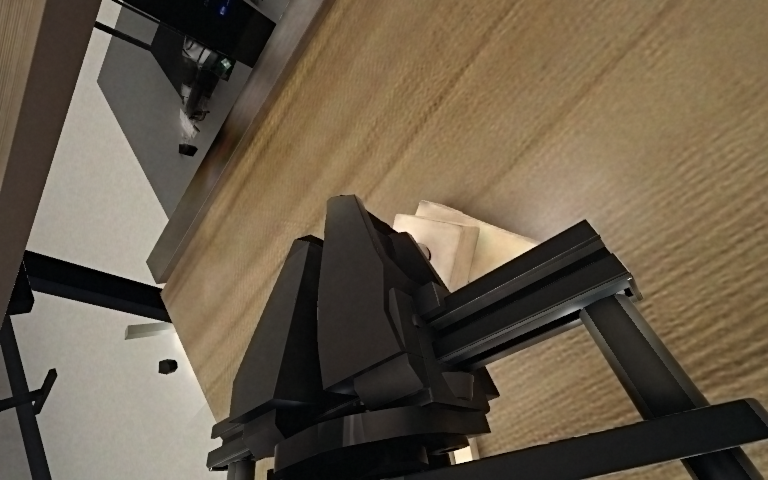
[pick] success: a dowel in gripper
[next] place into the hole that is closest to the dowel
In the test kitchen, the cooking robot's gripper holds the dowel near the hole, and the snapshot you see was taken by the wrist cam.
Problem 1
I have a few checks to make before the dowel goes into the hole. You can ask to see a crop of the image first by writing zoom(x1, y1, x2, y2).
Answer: zoom(360, 180, 460, 280)
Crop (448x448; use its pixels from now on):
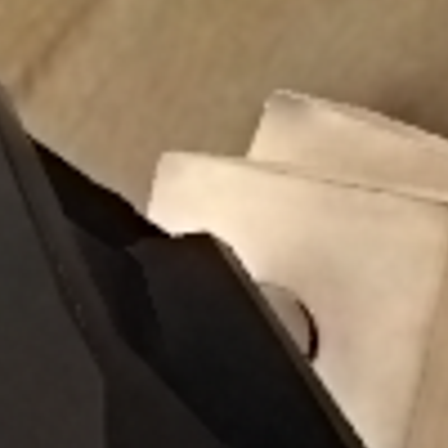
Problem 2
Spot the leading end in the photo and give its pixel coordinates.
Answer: [263, 337]
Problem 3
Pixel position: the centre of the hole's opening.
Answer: [266, 339]
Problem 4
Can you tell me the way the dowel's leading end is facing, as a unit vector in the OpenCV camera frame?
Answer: [0.52, 0.05, 0.86]
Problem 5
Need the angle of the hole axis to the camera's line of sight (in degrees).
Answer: 24.1°
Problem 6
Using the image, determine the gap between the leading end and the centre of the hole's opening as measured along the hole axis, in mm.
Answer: 2 mm
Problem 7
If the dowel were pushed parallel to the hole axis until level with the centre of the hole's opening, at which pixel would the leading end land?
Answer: [270, 336]
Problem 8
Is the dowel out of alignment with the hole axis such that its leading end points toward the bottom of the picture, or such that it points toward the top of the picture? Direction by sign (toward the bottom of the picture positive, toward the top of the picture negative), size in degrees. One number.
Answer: 3.8
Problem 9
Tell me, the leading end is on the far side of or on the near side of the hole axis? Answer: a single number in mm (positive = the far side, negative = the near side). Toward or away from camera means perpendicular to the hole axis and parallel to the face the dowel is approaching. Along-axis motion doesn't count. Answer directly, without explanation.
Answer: 0
